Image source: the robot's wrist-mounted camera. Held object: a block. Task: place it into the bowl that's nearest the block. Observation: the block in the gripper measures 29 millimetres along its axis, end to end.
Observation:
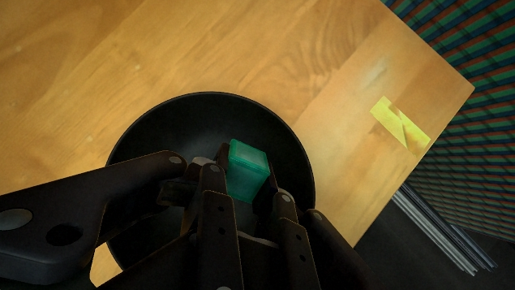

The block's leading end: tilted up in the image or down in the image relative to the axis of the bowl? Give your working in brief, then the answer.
Leading end at [241, 159]
20 mm back along its center line: [241, 173]
If it were straight, that would be at [241, 160]
The difference has a component of 13.5 px down in the image
At about 1.5 px/mm, that's 13.5 / 1.5 = 9.0 mm
Its rear end leans asin(9.0 / 20) = 27° that way, so its leading end points up in the image
=> Up

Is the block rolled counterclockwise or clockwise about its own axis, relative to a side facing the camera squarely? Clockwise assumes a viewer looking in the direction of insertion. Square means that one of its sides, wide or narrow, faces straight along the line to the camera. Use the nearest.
Clockwise

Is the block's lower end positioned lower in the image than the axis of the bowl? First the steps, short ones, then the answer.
Leading end at [241, 159], bowl at [211, 196]
Gap along the axis ≈ 8.4 mm
Pushed straight in, it lands at [241, 159]
Its miss has a component of 36.5 px up in the image
Scale that way ≈ 1.25 px/mm
Offset = 36.5 / 1.25 = 29.2 mm
=> No

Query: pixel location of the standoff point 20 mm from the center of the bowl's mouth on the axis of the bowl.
[207, 202]

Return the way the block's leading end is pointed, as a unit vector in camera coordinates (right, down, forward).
[-0.06, -0.40, 0.92]

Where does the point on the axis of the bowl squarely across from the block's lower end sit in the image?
[209, 198]
